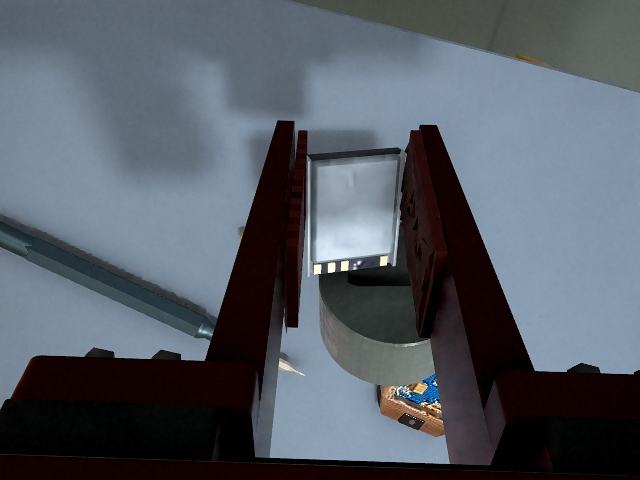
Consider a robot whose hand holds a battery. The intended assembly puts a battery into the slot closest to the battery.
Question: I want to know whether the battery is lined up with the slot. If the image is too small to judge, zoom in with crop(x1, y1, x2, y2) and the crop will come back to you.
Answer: crop(170, 40, 500, 370)
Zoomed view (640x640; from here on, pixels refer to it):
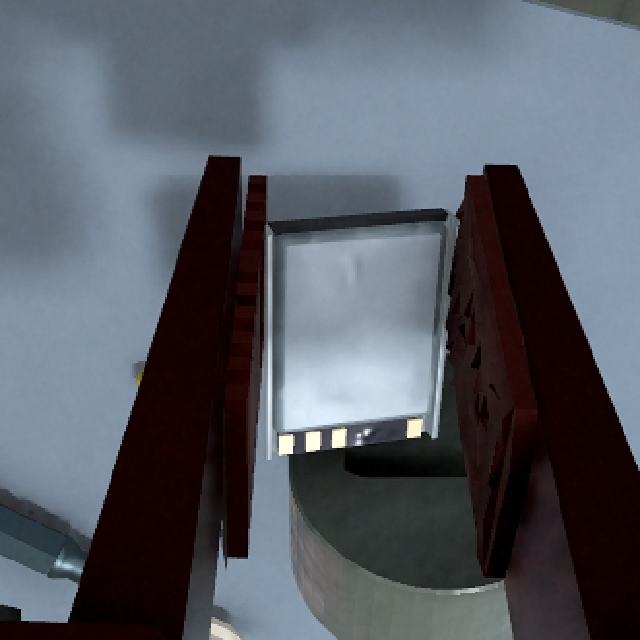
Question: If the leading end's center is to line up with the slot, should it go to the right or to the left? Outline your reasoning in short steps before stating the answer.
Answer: Leading end at [349, 445], slot at [435, 461]
Gap along the axis ≈ 5.9 mm
Pushed straight in, it lands at [348, 471]
Its miss has a component of 86.0 px to the left
Scale that way ≈ 7.49 px/mm
Offset = 86.0 / 7.49 = 11.5 mm
Final answer: right
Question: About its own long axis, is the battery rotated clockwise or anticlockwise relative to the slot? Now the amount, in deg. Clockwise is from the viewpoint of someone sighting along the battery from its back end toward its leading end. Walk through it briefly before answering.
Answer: Across its leading end, its midline runs from [262, 456] to [434, 434]
Matched to the slot, that would run from [259, 444] to [439, 446]
So it's rolled about 15° anticlockwise
Final answer: 15° anticlockwise
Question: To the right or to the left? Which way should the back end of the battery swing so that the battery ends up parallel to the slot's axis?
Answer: right
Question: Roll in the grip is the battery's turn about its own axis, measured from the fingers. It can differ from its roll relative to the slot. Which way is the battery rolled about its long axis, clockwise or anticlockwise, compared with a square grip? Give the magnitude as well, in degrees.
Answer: 16° anticlockwise
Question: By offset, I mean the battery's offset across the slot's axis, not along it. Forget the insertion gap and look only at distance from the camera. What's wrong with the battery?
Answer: Too close to the camera.
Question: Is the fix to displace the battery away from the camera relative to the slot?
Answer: Yes
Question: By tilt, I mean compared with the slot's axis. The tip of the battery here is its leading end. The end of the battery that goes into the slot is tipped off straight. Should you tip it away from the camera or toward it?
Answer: away
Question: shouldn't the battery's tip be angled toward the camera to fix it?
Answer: no
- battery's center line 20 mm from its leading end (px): [356, 304]
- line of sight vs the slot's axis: 36°
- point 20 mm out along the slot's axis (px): [450, 364]
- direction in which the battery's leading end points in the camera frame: [-0.01, 0.88, 0.48]
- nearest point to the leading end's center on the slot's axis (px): [439, 435]
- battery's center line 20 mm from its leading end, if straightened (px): [354, 343]
